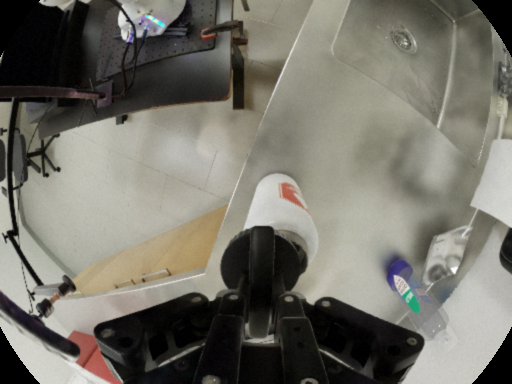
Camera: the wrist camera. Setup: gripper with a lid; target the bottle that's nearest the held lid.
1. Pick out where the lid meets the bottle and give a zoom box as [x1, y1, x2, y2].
[170, 170, 370, 370]
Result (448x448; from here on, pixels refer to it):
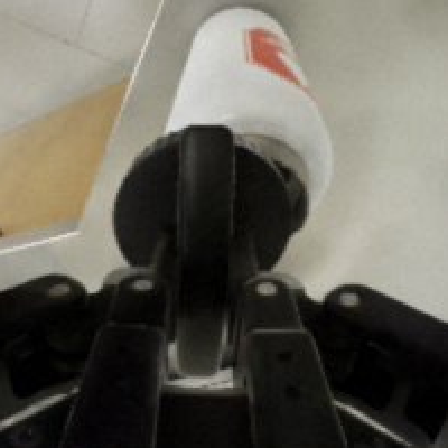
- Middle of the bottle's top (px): (247, 209)
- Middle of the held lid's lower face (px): (202, 205)
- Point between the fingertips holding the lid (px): (202, 251)
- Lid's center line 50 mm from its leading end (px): (203, 263)
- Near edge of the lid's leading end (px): (202, 125)
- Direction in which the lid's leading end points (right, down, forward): [0.01, -0.03, 1.00]
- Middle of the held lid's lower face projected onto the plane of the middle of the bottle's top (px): (204, 192)
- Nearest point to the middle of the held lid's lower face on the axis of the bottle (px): (247, 223)
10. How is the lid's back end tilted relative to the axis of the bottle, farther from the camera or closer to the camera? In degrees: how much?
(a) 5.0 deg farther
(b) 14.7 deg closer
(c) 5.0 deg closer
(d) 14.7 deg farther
b
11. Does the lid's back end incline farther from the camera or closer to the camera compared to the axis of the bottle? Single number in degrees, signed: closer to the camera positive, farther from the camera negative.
14.7
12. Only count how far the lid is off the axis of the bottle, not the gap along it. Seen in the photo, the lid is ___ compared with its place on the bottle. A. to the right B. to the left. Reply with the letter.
B
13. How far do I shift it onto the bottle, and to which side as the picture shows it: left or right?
19 mm to the right
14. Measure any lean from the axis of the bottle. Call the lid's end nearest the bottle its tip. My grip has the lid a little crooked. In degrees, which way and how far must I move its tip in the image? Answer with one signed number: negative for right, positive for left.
-4.1°
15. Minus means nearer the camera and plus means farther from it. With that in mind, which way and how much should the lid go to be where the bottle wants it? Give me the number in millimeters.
+9 mm
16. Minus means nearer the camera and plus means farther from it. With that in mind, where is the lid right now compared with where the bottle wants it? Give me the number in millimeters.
-9 mm
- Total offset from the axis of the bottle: 21 mm
